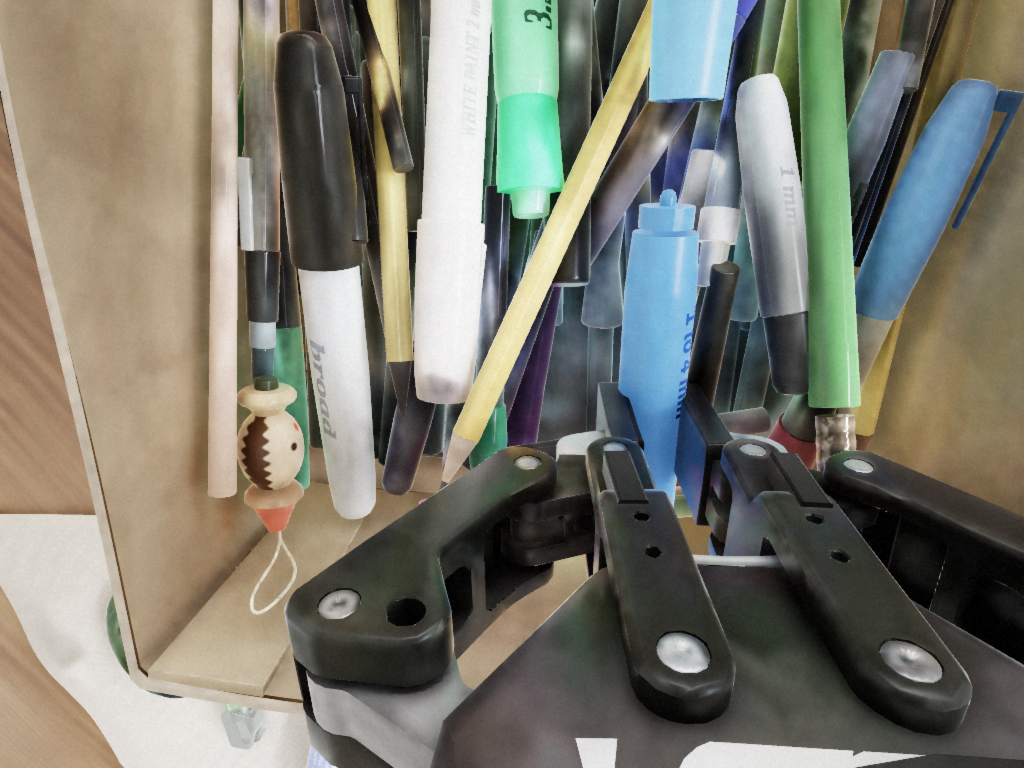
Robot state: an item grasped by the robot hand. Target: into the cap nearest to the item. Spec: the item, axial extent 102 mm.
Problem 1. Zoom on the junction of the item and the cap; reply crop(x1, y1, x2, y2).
crop(440, 20, 810, 390)
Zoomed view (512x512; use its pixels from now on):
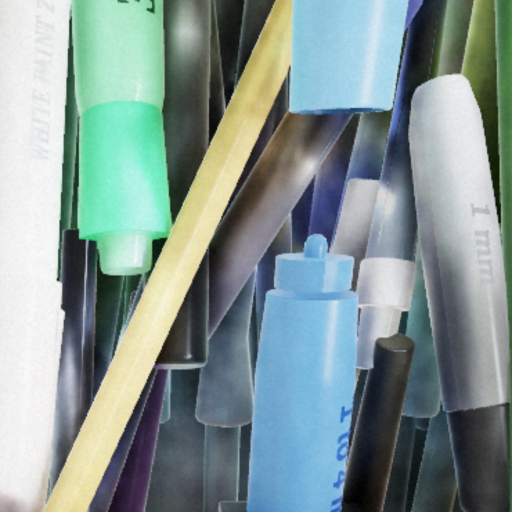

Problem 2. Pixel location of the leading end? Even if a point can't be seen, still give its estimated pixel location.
(316, 233)

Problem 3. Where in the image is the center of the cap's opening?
(339, 110)

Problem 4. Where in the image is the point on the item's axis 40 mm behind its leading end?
(298, 458)

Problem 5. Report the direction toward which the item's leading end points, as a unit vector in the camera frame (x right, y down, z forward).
[-0.01, -0.92, -0.38]

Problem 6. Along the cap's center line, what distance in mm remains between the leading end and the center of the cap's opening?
18.7 mm

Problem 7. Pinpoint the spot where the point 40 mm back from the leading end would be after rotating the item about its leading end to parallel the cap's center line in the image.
(299, 459)

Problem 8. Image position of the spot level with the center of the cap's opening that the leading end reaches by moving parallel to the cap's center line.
(326, 111)

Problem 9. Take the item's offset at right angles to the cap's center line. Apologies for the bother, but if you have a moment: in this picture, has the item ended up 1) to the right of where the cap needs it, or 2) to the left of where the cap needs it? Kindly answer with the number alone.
2

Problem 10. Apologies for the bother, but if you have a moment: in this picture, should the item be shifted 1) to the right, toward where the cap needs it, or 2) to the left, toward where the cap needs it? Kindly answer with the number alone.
1

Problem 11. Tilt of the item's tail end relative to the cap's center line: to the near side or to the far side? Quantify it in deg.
Far side, 1 degree
